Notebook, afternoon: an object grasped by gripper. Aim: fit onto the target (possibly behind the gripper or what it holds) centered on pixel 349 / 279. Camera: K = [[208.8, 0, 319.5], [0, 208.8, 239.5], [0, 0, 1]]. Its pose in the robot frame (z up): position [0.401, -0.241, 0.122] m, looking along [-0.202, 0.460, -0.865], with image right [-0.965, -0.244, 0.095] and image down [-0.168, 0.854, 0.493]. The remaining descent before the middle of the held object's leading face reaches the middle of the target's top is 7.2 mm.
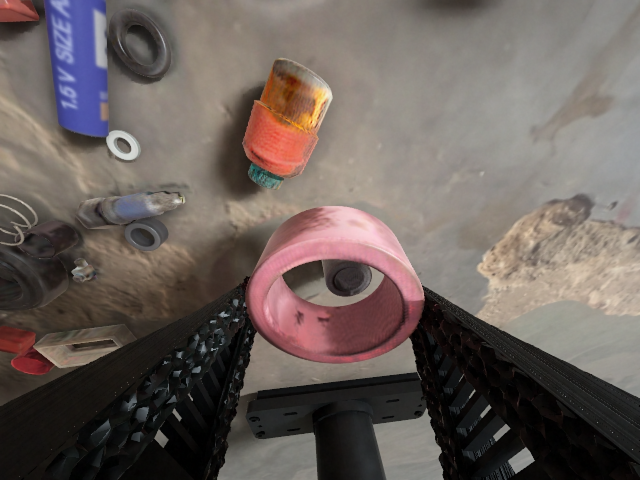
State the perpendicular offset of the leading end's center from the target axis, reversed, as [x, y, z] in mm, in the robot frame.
[-14.6, 10.9, 0.0]
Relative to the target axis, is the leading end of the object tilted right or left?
Right
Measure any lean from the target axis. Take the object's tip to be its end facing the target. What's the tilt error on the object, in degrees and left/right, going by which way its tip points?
8° right
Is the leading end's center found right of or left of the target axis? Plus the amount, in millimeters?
Left, 7.3 mm
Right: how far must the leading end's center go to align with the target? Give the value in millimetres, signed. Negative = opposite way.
7.3
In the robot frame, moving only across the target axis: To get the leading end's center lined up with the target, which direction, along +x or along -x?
-x
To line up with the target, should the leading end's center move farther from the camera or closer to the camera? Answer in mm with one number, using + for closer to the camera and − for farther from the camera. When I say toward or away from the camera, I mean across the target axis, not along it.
-16.7
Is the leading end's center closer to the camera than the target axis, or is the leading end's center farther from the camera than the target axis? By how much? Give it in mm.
Closer, 16.7 mm
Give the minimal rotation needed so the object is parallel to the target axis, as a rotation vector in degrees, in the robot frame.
[3, -8, 0]
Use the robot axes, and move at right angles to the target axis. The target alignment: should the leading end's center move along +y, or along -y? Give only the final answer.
+y
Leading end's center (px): (332, 269)
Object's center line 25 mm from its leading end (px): (332, 307)
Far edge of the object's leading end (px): (346, 314)
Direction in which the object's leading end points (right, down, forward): [0.04, -0.51, 0.86]
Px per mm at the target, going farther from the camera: 1.3
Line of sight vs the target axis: 43°
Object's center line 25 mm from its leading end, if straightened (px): (341, 306)
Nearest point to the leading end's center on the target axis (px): (352, 288)
